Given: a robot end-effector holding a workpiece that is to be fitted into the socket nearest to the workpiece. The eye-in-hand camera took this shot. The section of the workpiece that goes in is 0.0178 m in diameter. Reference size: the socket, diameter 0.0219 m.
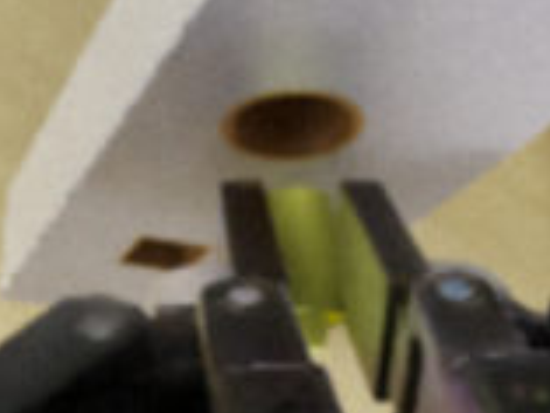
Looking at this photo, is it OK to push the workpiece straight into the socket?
No. Tilt the workpiece's tail end 5° nearer to the camera, pivoting on its leading end. Shift the workpiece 15.1 mm nearer to the camera. Then guide it straight in.
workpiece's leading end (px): (292, 202)
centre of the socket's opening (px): (292, 127)
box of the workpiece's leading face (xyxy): [252, 187, 333, 216]
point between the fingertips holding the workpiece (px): (296, 231)
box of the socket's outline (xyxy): [229, 94, 356, 157]
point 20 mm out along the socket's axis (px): (299, 234)
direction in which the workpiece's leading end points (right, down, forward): [-0.01, -0.89, 0.45]
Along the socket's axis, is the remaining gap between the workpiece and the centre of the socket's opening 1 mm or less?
no
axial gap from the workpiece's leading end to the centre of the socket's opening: 7.0 mm
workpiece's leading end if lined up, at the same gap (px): (295, 163)
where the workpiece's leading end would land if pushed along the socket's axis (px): (290, 168)
